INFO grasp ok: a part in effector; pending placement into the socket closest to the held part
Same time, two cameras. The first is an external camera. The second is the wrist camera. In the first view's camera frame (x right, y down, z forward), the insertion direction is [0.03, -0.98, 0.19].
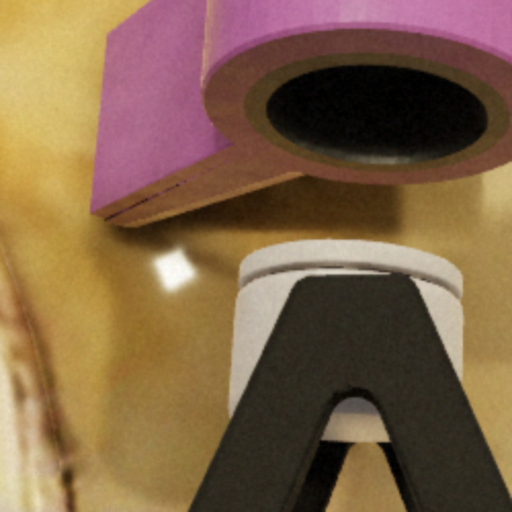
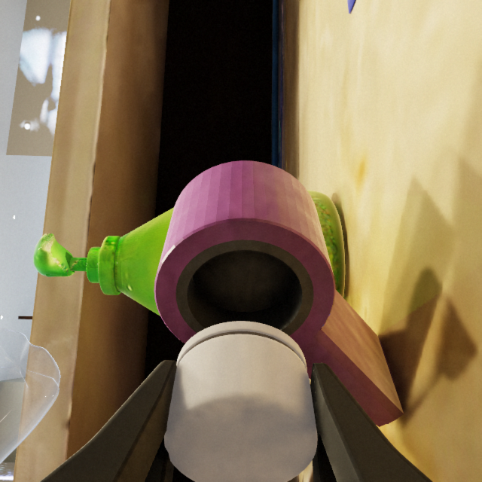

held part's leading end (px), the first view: [351, 274]
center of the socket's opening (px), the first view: [377, 119]
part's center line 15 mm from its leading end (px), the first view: [346, 381]
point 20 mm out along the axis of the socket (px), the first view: [372, 253]
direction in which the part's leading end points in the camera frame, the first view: [0.03, -0.98, 0.19]
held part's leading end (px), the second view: [241, 369]
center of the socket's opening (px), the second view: [244, 298]
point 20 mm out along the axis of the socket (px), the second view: [244, 350]
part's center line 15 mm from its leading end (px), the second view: [240, 423]
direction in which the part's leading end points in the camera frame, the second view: [0.01, -0.53, 0.85]
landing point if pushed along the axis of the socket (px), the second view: [241, 305]
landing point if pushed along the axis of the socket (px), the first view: [358, 116]

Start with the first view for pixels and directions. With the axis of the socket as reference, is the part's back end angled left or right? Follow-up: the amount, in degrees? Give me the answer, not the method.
0°

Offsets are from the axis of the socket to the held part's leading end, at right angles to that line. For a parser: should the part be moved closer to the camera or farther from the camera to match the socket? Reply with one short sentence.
It should be moved farther from the camera.
